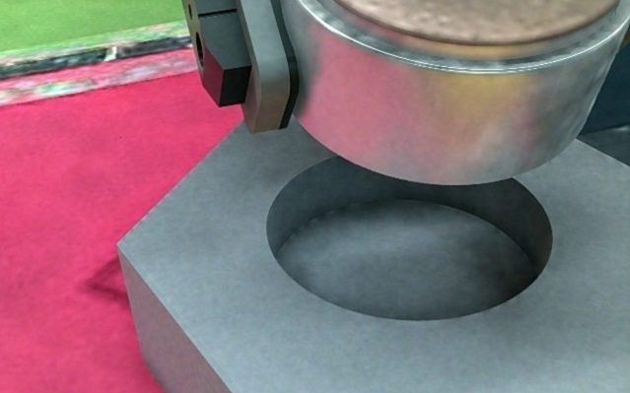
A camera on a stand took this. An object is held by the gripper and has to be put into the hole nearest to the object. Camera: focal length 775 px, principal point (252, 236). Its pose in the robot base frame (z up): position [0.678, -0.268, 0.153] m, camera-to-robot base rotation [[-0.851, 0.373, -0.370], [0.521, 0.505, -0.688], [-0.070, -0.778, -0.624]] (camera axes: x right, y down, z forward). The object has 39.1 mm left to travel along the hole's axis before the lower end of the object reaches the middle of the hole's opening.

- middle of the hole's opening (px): (405, 221)
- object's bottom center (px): (430, 73)
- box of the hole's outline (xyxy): [266, 146, 552, 319]
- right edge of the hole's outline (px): (552, 231)
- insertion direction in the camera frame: [0.07, 0.78, 0.62]
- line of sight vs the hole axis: 52 degrees
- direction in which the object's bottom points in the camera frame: [0.00, 0.62, 0.78]
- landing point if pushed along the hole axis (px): (417, 234)
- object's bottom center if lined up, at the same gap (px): (415, 63)
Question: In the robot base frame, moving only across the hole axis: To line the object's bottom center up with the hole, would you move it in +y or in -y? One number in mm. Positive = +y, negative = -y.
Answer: -5
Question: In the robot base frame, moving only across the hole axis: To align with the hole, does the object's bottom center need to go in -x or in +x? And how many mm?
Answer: -x, 1 mm
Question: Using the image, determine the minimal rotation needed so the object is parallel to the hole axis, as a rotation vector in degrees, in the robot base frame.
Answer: [13, -4, 0]
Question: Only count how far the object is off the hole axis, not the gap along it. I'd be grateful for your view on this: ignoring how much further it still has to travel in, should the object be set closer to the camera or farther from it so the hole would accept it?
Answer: farther
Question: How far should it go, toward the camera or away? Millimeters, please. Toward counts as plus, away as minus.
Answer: -4 mm
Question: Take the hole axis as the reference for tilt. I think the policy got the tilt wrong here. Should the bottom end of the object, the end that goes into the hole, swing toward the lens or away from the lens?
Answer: toward
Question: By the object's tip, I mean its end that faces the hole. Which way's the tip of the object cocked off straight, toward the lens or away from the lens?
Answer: Away
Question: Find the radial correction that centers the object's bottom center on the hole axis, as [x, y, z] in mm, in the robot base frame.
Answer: [-0.8, -5.0, 0.0]
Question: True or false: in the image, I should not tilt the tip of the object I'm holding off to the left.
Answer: True
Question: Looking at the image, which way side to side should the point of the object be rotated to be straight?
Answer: Right
